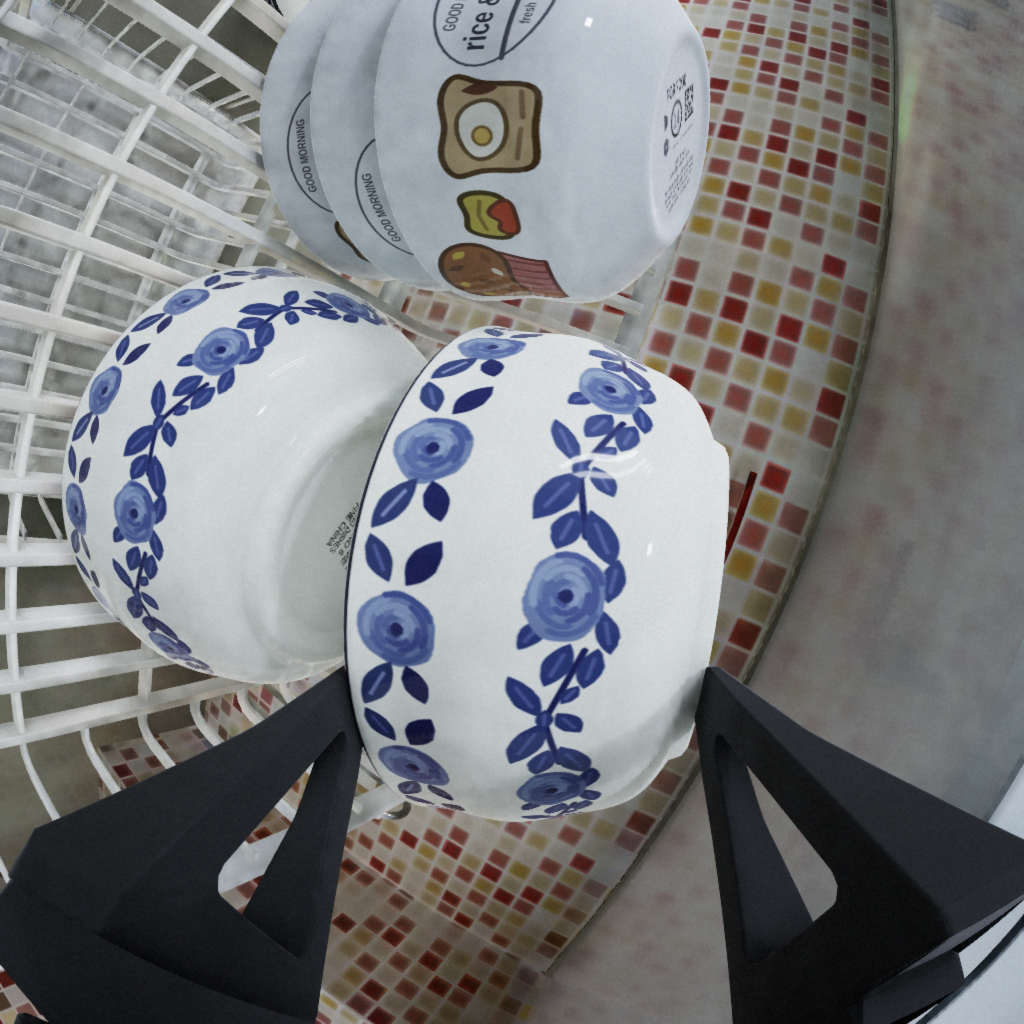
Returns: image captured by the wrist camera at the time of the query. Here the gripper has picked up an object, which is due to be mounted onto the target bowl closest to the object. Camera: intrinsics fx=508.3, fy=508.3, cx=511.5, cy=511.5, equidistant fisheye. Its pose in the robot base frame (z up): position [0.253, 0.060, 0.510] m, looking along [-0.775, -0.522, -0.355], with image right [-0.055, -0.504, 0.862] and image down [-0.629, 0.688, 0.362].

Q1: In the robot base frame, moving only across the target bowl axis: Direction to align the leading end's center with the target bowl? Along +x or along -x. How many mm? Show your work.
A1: Move toward the bottom of the picture ≈ 7.9 mm, along [-0.42, 0.91, 0.00]
Move to the far side ≈ -22.6 mm, along [-0.91, -0.42, 0.00]
x: 7.9 × -0.42 + -22.6 × -0.91 = 17.2 mm
So: 17.2 mm +x

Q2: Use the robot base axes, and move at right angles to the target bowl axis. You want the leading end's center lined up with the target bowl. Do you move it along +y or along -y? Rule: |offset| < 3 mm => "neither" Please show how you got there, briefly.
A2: Move toward the bottom of the picture ≈ 7.9 mm, along [-0.42, 0.91, 0.00]
Move to the far side ≈ -22.6 mm, along [-0.91, -0.42, 0.00]
y: 7.9 × 0.91 + -22.6 × -0.42 = 16.7 mm
So: +y

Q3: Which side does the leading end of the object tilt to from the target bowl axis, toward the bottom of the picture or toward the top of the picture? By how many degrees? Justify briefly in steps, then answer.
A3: Leading end at [495, 571]
50 mm back along its center line: [649, 594]
If it were straight, that would be at [637, 636]
The difference has a component of 43.1 px toward the top of the picture
At about 3.33 px/mm, that's 43.1 / 3.33 = 12.9 mm
Its back end leans asin(12.9 / 50) = 15° that way, so its leading end points toward the bottom of the picture
So: 15 deg down

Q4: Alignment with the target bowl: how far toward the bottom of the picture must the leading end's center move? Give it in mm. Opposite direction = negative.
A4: 7.9

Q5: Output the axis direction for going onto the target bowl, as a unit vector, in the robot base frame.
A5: [0.00, 0.00, -1.00]

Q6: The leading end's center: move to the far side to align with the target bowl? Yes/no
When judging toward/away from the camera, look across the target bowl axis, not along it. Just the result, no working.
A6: No

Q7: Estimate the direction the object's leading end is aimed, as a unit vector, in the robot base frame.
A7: [-0.16, 0.21, -0.96]

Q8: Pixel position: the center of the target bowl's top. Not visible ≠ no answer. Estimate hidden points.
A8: [373, 538]

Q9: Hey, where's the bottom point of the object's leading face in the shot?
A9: [447, 798]

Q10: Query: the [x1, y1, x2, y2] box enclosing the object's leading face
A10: [338, 326, 562, 803]

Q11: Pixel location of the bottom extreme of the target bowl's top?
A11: [313, 665]

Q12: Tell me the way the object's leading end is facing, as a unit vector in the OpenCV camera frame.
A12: [-0.93, -0.10, 0.36]

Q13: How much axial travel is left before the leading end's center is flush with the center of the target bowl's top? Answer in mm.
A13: 33.0 mm

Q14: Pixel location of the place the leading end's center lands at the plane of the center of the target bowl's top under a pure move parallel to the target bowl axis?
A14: [415, 533]
